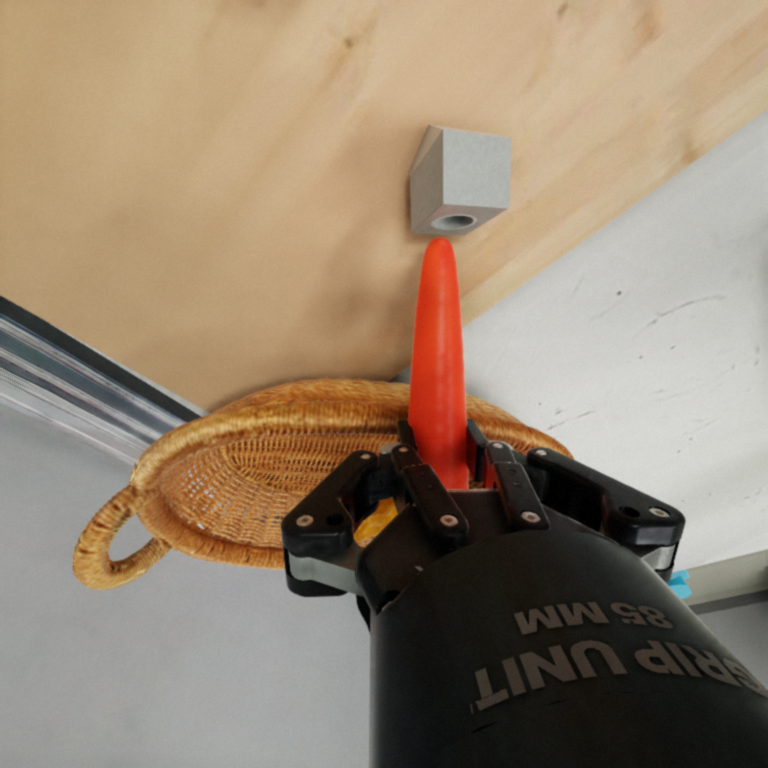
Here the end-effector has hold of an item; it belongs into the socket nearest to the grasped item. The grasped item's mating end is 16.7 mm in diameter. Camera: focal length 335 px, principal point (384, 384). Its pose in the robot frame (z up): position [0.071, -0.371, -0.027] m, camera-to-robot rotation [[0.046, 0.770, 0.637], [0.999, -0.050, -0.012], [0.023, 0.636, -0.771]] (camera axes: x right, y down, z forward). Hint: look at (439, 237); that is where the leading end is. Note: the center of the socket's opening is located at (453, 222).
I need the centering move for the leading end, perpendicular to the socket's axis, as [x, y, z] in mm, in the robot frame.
[-1.8, 6.7, 3.3]
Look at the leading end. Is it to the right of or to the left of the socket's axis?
Left
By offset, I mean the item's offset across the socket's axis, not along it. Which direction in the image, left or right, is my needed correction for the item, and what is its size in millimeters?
Right, 7.3 mm
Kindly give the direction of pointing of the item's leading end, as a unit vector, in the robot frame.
[-0.91, 0.00, -0.41]
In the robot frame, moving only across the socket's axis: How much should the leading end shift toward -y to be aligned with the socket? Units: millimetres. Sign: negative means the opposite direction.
-6.7
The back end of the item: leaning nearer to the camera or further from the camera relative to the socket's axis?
Further
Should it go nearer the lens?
Yes
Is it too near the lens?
No
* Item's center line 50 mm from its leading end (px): (440, 334)
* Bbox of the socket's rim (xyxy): [434, 215, 473, 228]
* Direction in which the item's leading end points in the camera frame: [-0.05, -0.96, -0.26]
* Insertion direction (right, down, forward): [-0.03, -0.99, -0.14]
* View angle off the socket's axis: 73°
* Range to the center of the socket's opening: 19.1 cm
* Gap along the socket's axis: 5.8 mm
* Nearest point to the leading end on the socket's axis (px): (453, 234)
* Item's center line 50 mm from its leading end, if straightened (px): (440, 334)
